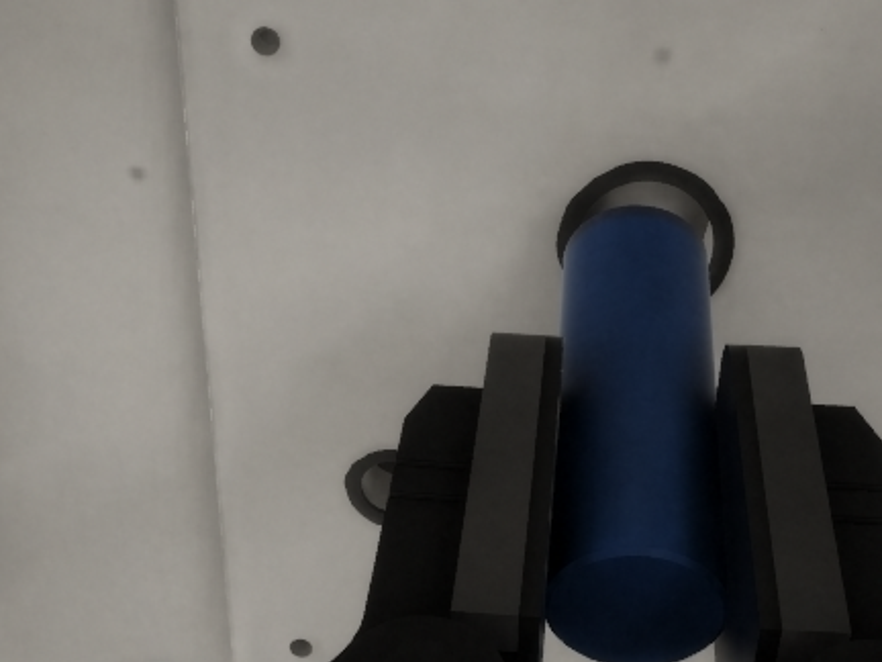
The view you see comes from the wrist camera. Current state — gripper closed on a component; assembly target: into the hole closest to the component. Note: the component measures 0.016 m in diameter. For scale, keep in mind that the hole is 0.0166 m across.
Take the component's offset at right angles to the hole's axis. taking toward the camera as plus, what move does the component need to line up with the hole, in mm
-6 mm
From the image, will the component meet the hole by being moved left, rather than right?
No
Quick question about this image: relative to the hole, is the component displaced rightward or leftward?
It's displaced leftward.
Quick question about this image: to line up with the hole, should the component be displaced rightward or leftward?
It should be displaced rightward.
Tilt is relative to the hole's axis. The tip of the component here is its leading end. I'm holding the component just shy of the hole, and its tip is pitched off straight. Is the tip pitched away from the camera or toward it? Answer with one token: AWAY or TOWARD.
TOWARD
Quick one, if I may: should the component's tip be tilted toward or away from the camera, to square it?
Away
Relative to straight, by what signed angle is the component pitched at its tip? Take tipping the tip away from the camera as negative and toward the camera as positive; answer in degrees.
+12°
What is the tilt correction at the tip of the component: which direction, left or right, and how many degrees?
Left, 2°
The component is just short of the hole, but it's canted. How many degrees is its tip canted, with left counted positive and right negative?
-2°
